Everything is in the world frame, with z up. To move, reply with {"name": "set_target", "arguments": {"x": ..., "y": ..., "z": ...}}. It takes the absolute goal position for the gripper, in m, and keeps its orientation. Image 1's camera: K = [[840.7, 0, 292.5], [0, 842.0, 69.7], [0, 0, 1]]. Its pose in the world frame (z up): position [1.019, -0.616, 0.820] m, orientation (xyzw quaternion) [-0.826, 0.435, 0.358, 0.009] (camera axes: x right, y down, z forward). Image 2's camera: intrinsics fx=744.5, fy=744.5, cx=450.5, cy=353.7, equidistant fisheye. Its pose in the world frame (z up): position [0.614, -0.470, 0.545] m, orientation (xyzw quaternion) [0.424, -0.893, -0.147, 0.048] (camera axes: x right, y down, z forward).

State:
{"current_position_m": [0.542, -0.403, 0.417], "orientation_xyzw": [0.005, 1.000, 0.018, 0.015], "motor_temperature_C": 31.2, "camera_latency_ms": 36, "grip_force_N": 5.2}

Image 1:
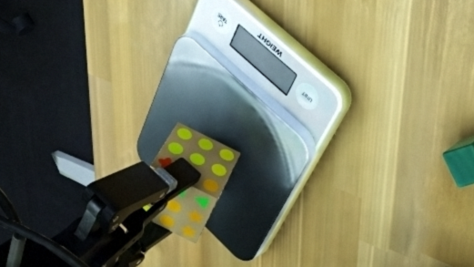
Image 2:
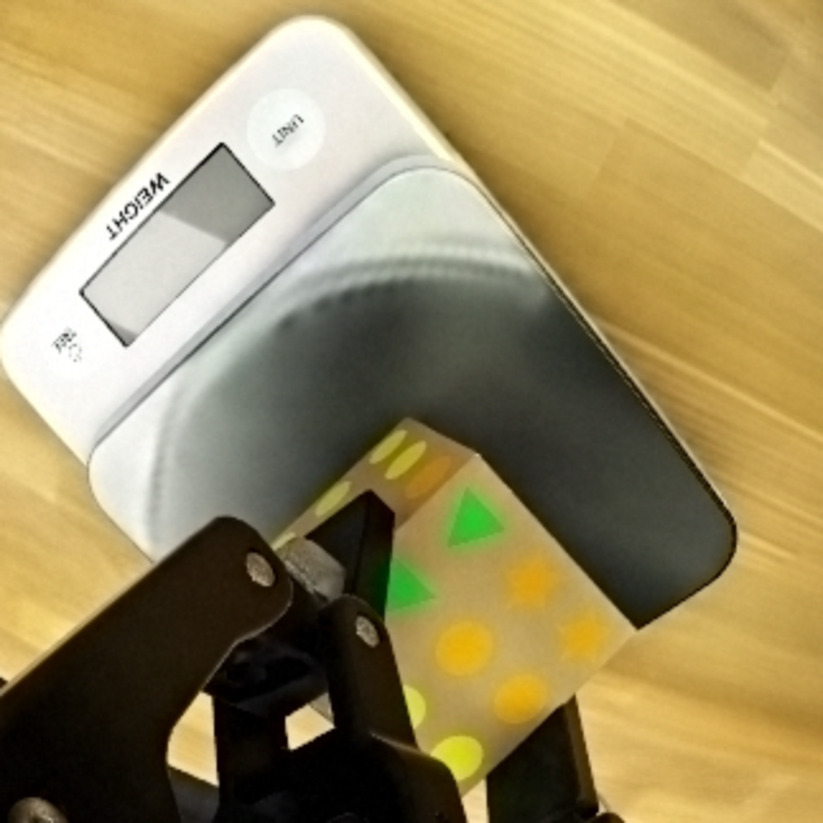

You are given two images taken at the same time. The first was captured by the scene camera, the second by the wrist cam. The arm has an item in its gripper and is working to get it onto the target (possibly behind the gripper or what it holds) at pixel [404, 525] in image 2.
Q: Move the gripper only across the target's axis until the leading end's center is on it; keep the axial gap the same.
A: {"name": "set_target", "arguments": {"x": 0.543, "y": -0.404, "z": 0.417}}
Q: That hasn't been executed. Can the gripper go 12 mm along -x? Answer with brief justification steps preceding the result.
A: Now at [0.542, -0.403, 0.417]
Move by [-0.012, 0.000, 0.000]
x: 0.542 - 0.012 = 0.530
y: -0.403 + 0.000 = -0.403
z: 0.417 + 0.000 = 0.417
Final answer: {"name": "set_target", "arguments": {"x": 0.530, "y": -0.403, "z": 0.417}}
